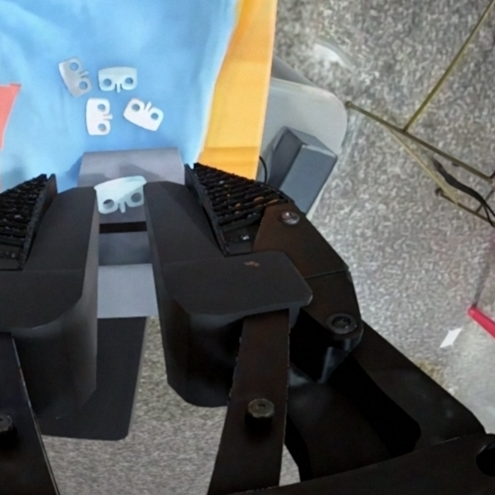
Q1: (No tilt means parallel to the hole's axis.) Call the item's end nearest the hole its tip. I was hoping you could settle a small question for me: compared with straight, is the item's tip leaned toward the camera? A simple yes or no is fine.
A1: No
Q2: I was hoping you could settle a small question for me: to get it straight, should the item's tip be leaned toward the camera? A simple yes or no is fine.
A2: Yes
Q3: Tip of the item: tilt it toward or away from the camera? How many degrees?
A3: Toward, 3°
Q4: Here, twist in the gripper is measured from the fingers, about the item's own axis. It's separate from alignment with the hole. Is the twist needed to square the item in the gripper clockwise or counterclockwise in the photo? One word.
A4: clockwise
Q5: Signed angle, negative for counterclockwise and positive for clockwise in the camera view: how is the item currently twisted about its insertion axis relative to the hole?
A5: -17°
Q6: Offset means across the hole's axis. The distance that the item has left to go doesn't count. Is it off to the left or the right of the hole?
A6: right
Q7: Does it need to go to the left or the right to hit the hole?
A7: left
